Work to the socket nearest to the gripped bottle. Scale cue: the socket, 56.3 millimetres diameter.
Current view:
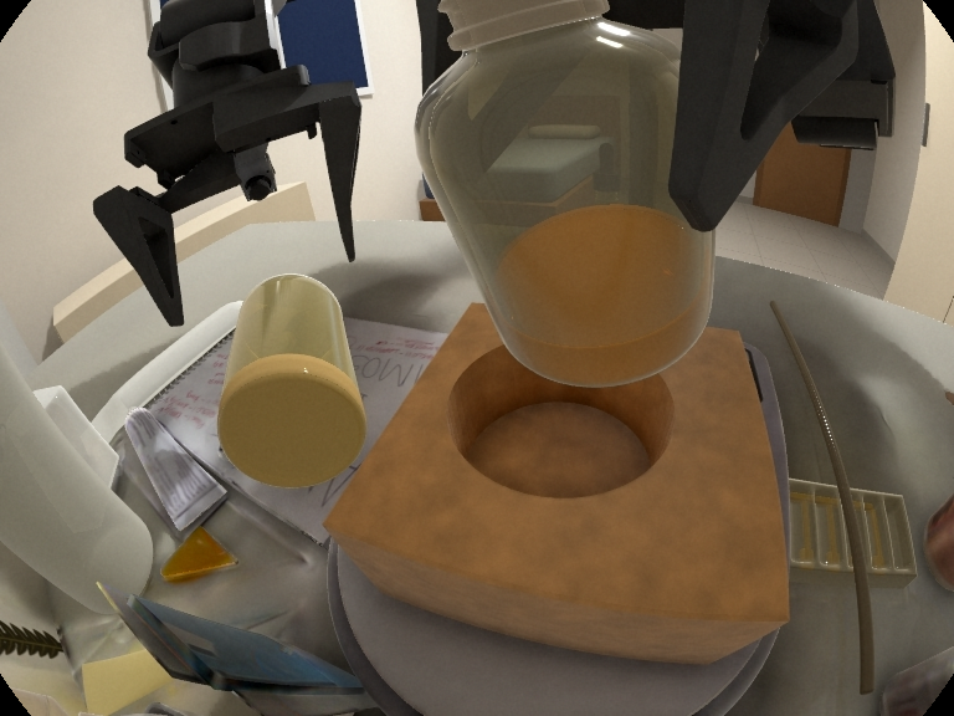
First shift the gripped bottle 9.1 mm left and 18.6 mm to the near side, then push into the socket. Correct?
Not yet. Swing the gripped bottle's upper end 10.9° right and 13.4° to the far side, pivoting on its leading end. Then make that move, and slide it straight in.
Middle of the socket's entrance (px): (561, 399)
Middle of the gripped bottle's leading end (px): (603, 304)
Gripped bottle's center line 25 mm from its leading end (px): (586, 220)
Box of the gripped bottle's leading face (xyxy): [504, 244, 707, 391]
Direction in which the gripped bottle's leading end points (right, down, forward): [0.35, 0.63, 0.69]
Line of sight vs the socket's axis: 46.4°
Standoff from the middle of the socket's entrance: 16.3 mm
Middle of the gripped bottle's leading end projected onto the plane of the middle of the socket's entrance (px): (599, 355)
